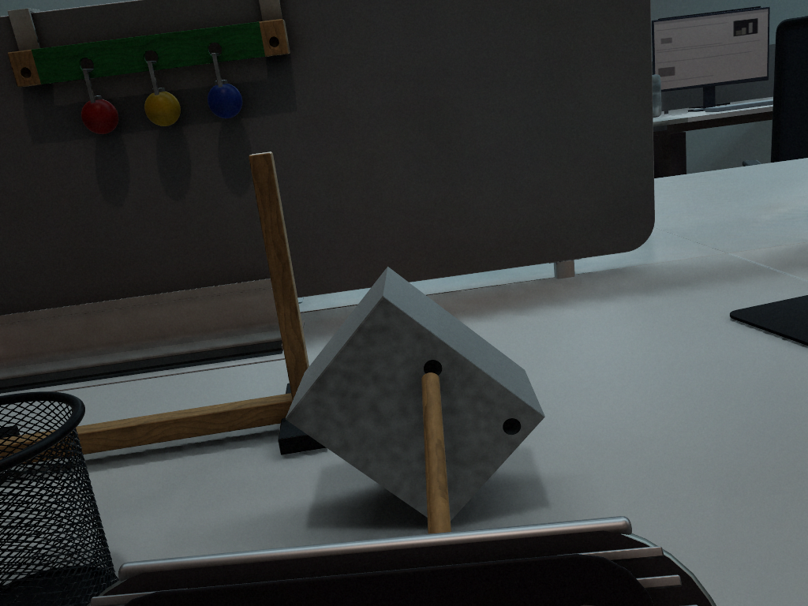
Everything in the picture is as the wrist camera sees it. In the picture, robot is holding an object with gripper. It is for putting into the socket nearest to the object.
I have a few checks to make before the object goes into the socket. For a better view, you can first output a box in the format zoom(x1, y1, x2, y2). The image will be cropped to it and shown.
zoom(370, 320, 470, 420)
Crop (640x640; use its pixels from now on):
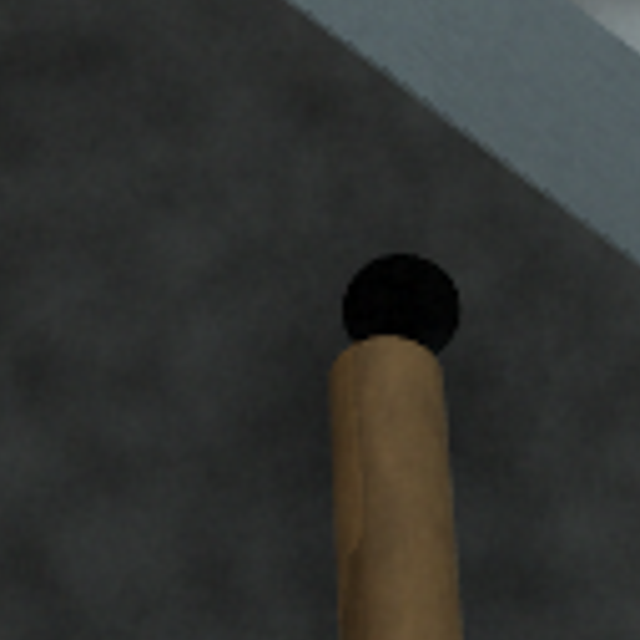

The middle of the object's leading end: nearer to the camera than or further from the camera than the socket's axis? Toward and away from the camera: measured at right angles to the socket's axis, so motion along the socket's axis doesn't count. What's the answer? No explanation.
nearer

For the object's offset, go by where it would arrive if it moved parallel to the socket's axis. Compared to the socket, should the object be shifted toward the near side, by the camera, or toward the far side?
Toward the far side, 2.7 mm.

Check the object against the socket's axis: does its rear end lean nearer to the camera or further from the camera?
further

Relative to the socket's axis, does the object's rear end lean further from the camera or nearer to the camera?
further

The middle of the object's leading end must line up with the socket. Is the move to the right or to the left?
right

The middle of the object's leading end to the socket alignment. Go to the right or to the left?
right

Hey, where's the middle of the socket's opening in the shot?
(401, 310)

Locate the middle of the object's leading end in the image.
(385, 371)

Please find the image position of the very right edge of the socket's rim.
(460, 306)

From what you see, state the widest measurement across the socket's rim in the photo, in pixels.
119

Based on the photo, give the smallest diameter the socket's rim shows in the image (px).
111

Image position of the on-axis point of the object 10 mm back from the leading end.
(390, 465)

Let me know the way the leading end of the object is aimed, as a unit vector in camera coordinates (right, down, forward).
[-0.01, -0.54, 0.84]

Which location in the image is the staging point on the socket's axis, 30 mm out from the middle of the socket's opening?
(413, 472)

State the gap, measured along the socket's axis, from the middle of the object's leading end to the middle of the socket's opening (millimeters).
18.3

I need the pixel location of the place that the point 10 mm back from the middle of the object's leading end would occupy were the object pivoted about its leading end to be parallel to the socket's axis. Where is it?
(388, 426)

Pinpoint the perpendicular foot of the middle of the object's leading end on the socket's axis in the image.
(408, 405)
